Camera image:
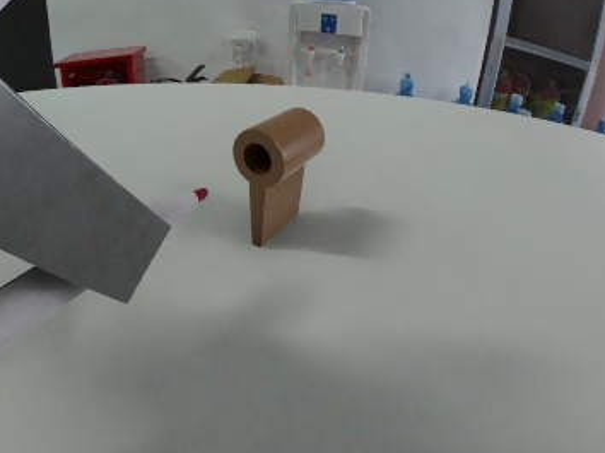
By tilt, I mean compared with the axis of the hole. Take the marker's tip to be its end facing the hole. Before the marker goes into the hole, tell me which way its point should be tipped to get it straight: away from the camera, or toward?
Toward
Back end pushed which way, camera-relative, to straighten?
Away from the camera.
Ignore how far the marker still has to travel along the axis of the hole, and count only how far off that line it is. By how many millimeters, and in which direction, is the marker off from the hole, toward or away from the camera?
4.6 mm away from the camera
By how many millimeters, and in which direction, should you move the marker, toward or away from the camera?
4.6 mm toward the camera
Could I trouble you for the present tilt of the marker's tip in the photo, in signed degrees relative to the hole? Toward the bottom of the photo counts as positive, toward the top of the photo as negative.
+2°
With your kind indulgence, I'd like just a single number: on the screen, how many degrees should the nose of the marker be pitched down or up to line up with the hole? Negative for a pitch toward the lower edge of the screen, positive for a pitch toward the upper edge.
+2°
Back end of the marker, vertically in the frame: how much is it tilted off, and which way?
2°, up
